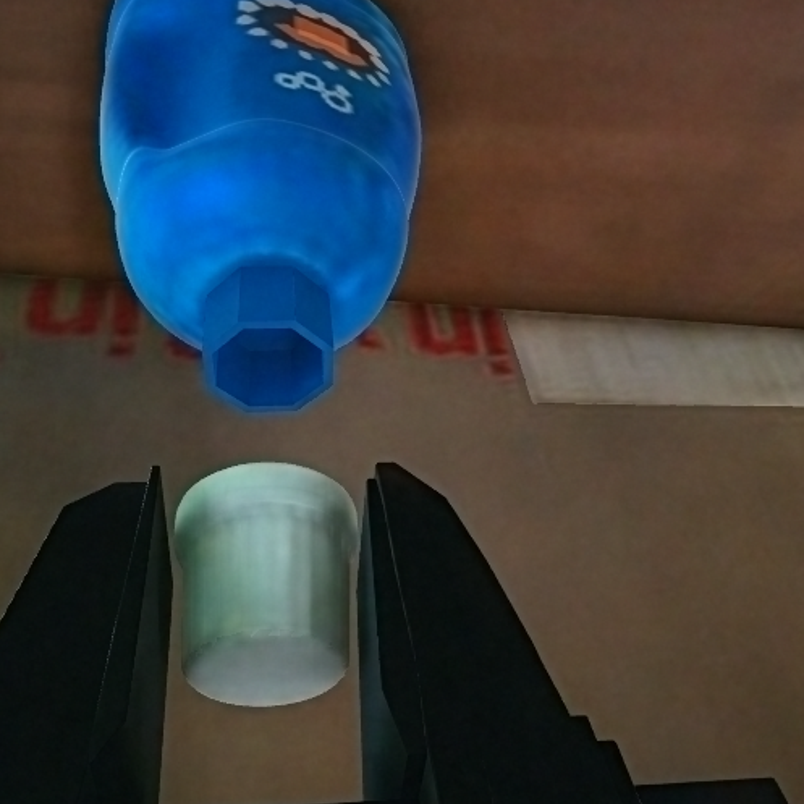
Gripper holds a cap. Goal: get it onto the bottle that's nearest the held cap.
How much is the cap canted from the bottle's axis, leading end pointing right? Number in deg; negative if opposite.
0.3
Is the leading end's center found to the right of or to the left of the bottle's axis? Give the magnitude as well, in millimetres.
left, 0.4 mm
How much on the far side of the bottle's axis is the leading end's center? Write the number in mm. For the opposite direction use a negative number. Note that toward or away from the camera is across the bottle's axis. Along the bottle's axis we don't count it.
12.5
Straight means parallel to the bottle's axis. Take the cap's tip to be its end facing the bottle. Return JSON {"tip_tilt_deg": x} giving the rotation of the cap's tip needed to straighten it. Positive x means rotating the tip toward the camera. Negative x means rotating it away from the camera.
{"tip_tilt_deg": 2.7}
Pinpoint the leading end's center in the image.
[267, 516]
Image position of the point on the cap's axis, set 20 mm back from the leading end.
[267, 645]
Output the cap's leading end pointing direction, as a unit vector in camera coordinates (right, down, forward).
[-0.08, -0.70, 0.71]
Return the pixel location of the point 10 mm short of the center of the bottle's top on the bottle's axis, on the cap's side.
[269, 419]
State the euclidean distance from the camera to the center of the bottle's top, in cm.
11.1 cm
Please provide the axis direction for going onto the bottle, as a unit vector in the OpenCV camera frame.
[-0.08, -0.73, 0.68]
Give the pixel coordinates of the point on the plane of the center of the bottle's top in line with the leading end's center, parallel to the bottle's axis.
[267, 423]
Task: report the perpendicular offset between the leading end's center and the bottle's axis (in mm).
12.5 mm
